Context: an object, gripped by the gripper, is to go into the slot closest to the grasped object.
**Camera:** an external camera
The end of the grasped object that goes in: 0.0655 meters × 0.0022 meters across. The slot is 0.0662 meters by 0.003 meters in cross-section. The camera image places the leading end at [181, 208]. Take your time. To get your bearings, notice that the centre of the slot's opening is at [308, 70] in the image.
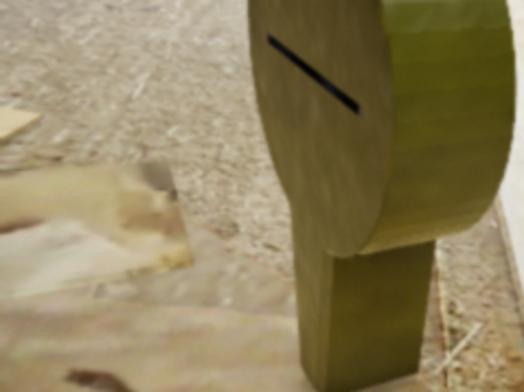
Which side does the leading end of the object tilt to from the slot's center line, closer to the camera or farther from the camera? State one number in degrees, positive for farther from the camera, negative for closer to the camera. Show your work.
If it were straight, the object would be seen about 79° from end-on
It's seen about 86° from end-on
Its rear end leans 86 - 79 = 7° farther from the camera, so its leading end points closer to the camera
Answer: -7
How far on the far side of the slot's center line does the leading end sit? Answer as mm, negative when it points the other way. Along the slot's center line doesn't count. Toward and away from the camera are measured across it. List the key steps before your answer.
Leading end at [181, 208], slot at [308, 70]
Gap along the axis ≈ 36.9 mm
Pushed straight in, it lands at [318, 187]
Its miss has a component of 8.2 px farther from the camera
Scale that way ≈ 1.25 px/mm
Offset = 8.2 / 1.25 = 6.6 mm
Answer: 6.6
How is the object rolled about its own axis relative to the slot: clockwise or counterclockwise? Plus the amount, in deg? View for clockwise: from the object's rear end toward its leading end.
Counterclockwise, 1°
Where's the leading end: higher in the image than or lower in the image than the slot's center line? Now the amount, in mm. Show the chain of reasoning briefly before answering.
Leading end at [181, 208], slot at [308, 70]
Gap along the axis ≈ 36.9 mm
Pushed straight in, it lands at [318, 187]
Its miss has a component of 117.2 px down in the image
Scale that way ≈ 3.59 px/mm
Offset = 117.2 / 3.59 = 32.6 mm
Answer: Lower, 32.6 mm
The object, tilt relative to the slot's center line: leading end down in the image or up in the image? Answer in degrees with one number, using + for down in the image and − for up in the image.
3
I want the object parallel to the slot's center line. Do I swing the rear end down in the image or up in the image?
Down
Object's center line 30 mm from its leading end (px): [49, 221]
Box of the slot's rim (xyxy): [267, 32, 358, 115]
